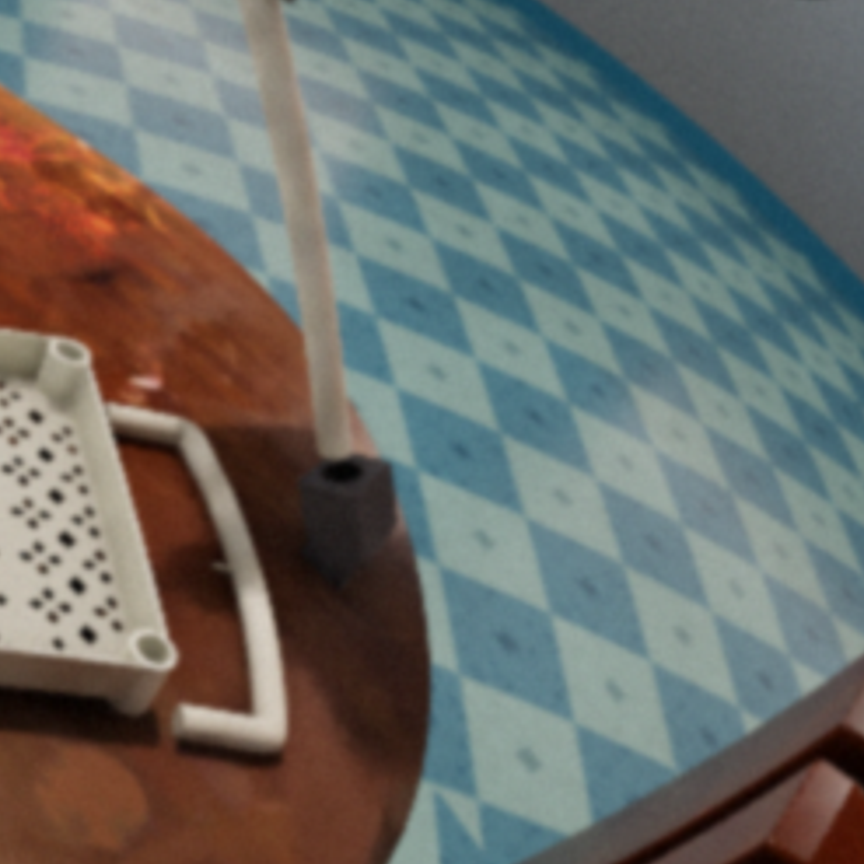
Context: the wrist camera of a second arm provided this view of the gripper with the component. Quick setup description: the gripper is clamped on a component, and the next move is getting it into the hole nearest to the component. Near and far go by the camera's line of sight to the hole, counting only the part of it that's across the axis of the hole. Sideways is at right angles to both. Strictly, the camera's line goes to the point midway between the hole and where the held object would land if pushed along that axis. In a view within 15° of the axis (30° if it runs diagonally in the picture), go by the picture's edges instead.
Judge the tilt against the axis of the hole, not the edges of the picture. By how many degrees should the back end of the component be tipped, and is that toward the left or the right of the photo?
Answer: 4°, toward the left.
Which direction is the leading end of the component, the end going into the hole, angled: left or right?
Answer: left
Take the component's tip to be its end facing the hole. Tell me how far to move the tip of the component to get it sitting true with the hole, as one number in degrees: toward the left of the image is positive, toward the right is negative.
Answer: -4°
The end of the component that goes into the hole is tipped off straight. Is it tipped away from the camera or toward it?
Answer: away
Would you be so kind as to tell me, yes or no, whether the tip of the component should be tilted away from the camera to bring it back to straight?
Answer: No
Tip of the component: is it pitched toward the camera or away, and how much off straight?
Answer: Away, 4°
